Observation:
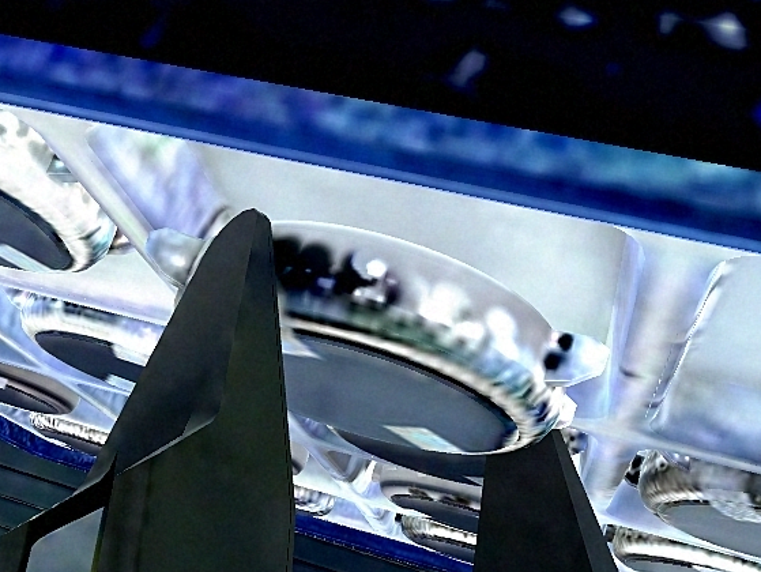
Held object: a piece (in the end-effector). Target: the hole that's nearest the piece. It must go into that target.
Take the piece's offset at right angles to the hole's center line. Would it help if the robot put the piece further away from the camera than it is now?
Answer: Yes
